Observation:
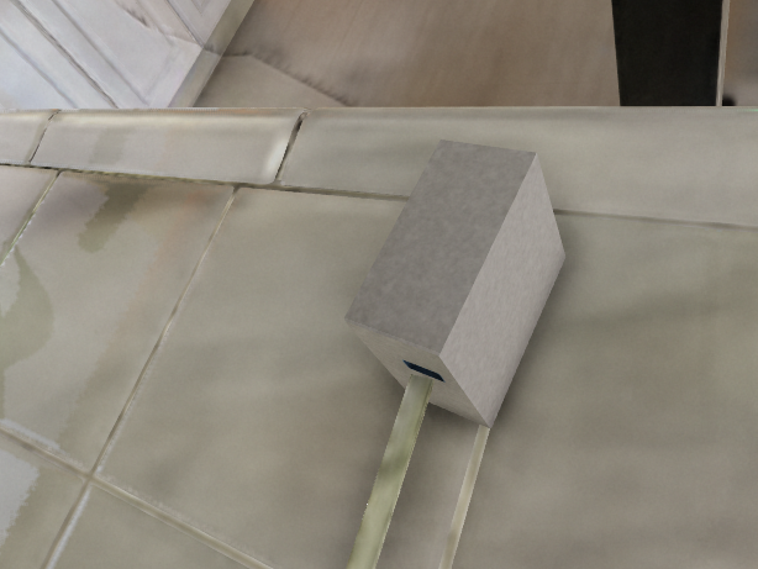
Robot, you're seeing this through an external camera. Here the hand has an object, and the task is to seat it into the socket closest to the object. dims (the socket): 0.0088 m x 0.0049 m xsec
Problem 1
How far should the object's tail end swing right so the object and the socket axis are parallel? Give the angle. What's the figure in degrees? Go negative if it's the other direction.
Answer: -7

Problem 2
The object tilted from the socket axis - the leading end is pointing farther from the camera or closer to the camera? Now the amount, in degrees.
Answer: 6 deg farther

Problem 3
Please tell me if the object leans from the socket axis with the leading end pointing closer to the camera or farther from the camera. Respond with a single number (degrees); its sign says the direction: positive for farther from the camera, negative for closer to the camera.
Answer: 6

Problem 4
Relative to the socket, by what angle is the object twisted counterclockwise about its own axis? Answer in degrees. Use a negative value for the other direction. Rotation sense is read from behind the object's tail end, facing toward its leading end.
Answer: -4

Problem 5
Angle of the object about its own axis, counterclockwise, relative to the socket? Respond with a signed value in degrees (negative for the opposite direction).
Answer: -4

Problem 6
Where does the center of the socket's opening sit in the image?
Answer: (423, 370)

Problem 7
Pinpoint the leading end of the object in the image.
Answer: (422, 377)

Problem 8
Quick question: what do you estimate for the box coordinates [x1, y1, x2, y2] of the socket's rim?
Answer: [402, 359, 445, 382]

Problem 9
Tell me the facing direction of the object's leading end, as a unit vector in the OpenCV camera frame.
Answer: [0.39, -0.82, 0.41]

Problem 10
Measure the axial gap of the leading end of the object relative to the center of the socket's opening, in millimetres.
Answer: 1.4

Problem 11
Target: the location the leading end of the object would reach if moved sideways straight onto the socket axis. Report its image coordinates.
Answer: (420, 376)

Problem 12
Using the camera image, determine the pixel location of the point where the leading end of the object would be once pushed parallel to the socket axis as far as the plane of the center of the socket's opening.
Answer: (425, 371)
